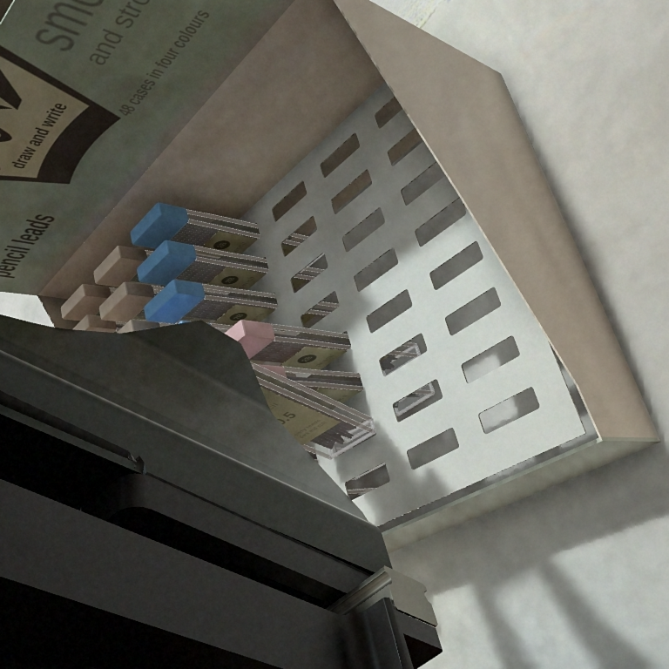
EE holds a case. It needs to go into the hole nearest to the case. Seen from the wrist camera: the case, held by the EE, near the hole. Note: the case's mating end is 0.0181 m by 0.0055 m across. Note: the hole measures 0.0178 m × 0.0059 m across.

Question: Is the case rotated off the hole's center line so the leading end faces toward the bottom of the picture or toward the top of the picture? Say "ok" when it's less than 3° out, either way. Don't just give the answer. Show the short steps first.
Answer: Leading end at [352, 439]
30 mm back along its center line: [281, 409]
If it were straight, that would be at [272, 438]
The difference has a component of 28.9 px toward the top of the picture
At about 3.8 px/mm, that's 28.9 / 3.8 = 7.6 mm
Its back end leans asin(7.6 / 30) = 15° that way, so its leading end points toward the bottom of the picture
Answer: down

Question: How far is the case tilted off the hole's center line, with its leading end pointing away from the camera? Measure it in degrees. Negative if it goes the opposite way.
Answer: +4

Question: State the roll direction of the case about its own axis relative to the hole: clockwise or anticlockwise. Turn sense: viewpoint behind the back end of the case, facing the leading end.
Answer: anticlockwise

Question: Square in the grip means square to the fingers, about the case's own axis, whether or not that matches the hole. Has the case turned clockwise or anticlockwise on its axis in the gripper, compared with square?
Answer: clockwise

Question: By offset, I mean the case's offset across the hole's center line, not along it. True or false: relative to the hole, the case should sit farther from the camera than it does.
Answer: True

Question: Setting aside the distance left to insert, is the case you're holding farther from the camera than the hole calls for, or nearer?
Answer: Nearer
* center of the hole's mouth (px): [354, 436]
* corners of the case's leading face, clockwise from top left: [327, 444], [373, 416], [378, 433], [330, 461]
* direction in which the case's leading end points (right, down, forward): [0.64, 0.35, 0.68]
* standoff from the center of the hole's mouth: 3.2 mm
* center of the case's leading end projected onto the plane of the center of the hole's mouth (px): [359, 439]
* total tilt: 15°
